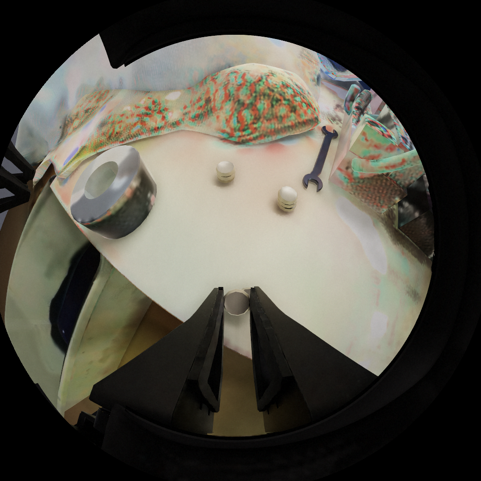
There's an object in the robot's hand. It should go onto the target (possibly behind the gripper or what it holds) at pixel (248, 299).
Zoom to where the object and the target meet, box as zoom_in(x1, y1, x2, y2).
zoom_in(200, 260, 300, 360)
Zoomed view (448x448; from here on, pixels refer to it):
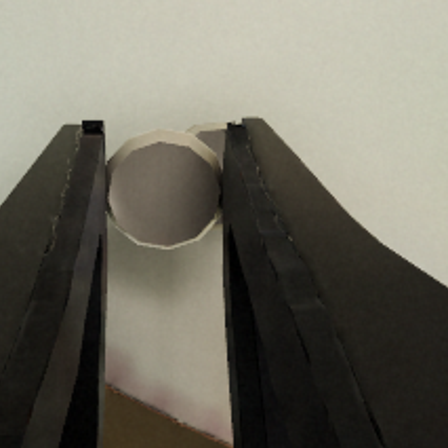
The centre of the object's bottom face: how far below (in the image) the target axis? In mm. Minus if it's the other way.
1
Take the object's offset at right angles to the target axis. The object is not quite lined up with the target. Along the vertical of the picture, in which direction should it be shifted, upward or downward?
Upward
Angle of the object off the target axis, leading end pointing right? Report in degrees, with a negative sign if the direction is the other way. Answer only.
-1
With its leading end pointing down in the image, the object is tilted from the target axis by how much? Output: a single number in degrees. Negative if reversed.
-15
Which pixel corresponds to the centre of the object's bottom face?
(163, 184)
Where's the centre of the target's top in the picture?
(218, 177)
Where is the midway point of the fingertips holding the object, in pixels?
(163, 159)
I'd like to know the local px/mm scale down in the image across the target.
6.8
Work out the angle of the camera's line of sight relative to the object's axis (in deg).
17 deg
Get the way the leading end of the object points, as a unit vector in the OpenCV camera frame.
[-0.04, 0.05, 1.00]
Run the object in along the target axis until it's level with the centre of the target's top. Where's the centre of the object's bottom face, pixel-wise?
(163, 182)
